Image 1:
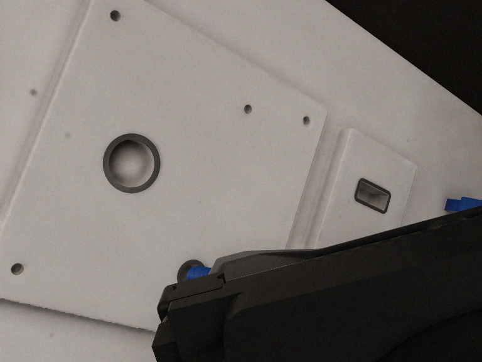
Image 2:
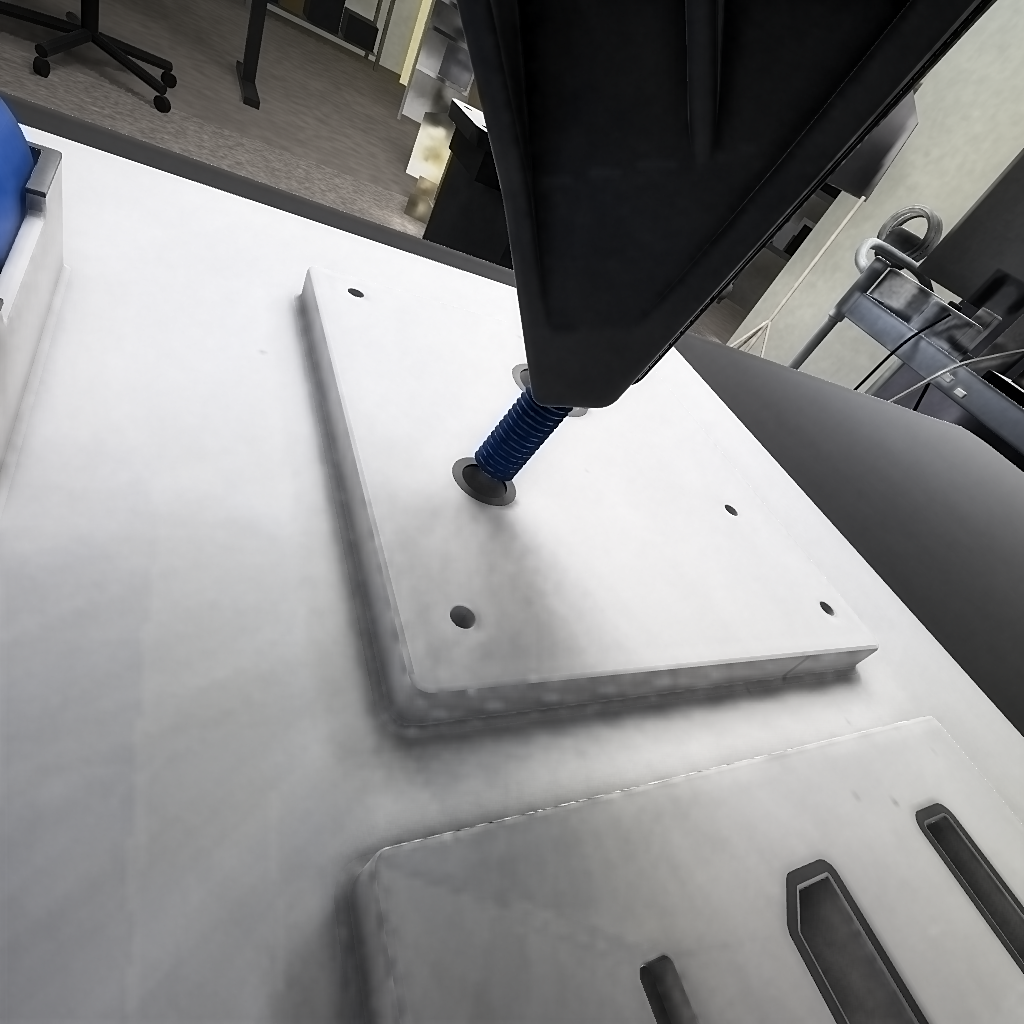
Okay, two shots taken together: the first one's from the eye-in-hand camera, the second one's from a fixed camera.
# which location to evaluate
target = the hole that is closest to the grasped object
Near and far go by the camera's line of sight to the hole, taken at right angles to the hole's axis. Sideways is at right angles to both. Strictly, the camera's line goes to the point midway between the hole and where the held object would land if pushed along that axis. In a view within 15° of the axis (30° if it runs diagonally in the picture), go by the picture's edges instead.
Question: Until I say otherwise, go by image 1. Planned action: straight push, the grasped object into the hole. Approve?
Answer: No. Swing the grasped object's back end 8° down in the image and 3° toward the camera, pivoting on its leading end. Then push it straight in.
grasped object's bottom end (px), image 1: (195, 276)
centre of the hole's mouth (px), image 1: (192, 275)
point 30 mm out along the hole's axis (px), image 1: (231, 294)
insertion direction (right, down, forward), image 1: [-0.53, -0.05, 0.85]
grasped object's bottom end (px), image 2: (493, 466)
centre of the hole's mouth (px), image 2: (484, 480)
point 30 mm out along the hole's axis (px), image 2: (565, 337)
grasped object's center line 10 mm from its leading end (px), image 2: (526, 426)
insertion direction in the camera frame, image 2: [-0.43, 0.69, 0.58]
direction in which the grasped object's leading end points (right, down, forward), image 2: [-0.56, 0.62, 0.54]
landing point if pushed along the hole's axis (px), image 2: (485, 479)
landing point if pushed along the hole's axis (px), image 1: (191, 274)

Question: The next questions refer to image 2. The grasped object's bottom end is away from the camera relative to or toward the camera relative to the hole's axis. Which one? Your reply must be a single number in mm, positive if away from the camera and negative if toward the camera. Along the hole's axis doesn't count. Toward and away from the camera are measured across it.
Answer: +0.4
